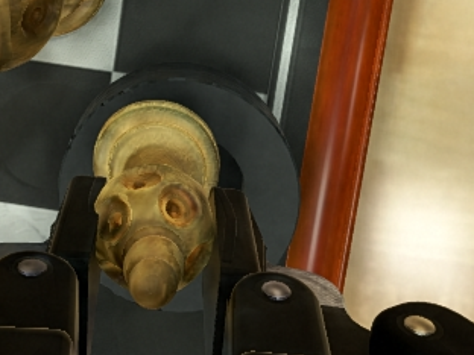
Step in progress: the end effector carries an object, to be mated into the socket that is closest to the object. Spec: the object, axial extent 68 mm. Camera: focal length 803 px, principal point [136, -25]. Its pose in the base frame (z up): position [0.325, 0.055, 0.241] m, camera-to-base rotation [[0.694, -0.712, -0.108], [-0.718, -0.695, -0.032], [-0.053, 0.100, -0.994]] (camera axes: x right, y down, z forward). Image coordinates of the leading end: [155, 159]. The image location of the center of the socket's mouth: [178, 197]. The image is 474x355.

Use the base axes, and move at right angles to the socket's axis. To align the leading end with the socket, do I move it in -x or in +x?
-x

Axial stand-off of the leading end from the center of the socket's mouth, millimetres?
8.0 mm

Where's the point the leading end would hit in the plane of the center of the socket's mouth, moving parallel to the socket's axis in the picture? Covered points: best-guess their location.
[156, 148]

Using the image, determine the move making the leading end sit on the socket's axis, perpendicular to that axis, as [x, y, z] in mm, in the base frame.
[-5.0, -12.0, 0.0]

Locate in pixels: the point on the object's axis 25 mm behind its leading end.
[154, 195]

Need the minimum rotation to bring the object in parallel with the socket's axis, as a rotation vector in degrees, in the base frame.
[1, -3, 0]

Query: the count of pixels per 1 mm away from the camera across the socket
4.0

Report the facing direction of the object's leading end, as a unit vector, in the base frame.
[-0.05, -0.02, -1.00]

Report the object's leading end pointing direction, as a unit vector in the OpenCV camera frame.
[0.03, -0.05, 1.00]

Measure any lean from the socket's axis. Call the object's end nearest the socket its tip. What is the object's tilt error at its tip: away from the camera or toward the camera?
The tip is off by 3° away from the camera.

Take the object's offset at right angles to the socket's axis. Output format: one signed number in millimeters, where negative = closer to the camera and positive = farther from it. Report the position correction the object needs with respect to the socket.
11.8

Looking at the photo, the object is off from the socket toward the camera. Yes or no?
Yes

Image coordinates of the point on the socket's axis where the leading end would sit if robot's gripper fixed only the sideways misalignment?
[178, 210]
